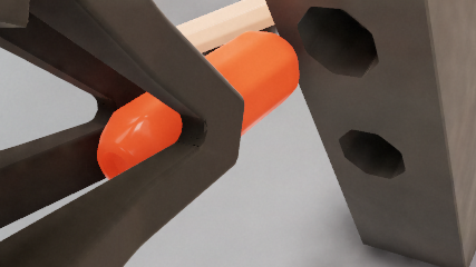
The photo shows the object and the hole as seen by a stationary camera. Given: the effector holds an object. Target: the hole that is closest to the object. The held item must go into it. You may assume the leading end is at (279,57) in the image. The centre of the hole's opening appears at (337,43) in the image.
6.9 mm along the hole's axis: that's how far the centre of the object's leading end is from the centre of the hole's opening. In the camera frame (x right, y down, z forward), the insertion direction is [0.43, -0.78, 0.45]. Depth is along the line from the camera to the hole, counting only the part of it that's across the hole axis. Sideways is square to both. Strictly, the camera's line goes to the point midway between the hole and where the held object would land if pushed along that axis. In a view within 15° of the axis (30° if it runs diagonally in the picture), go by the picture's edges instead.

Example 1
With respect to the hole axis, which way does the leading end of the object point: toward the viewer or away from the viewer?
away
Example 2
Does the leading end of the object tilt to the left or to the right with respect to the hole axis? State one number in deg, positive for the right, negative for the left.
12
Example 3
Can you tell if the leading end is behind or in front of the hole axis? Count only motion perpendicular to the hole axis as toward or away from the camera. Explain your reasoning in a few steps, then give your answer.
Leading end at (279,57), hole at (337,43)
Gap along the axis ≈ 6.9 mm
Pushed straight in, it lands at (292,39)
Its miss has a component of 23.4 px away from the viewer
Scale that way ≈ 2.53 px/mm
Offset = 23.4 / 2.53 = 9.2 mm
=> behind
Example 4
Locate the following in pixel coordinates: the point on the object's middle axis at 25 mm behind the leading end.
(217,101)
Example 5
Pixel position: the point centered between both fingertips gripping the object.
(199,122)
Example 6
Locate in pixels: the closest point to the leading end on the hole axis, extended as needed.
(325,62)
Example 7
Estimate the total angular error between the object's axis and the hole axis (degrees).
19
